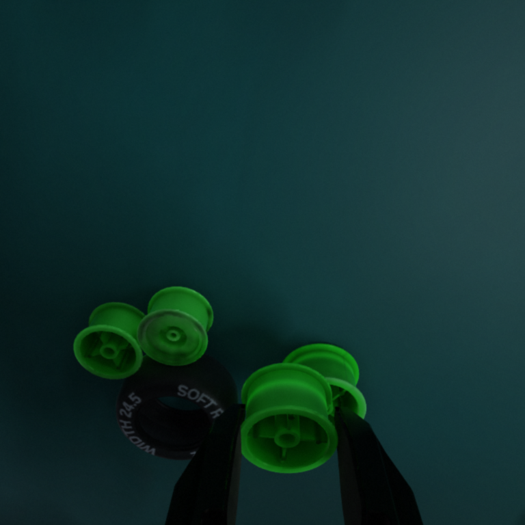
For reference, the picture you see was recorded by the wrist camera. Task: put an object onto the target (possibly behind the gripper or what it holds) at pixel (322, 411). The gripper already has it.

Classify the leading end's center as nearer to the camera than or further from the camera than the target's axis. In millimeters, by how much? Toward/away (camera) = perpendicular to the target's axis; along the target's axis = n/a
Nearer, 11.0 mm
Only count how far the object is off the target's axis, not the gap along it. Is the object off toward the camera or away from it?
toward
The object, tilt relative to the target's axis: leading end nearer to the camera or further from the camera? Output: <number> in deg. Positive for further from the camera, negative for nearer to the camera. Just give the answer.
-2
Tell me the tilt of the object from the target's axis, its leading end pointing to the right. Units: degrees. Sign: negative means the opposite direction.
0
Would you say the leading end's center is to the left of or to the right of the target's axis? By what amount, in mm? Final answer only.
Left, 13.4 mm
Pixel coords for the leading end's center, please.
(286, 395)
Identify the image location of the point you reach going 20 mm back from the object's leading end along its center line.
(287, 441)
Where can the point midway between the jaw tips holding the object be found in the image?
(286, 407)
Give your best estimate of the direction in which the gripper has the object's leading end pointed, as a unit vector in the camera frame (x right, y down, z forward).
[0.03, -0.51, 0.86]
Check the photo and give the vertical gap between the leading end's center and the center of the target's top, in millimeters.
2.2 mm
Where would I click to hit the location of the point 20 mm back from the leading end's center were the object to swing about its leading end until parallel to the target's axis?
(286, 440)
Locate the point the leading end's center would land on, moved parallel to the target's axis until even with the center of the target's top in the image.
(286, 391)
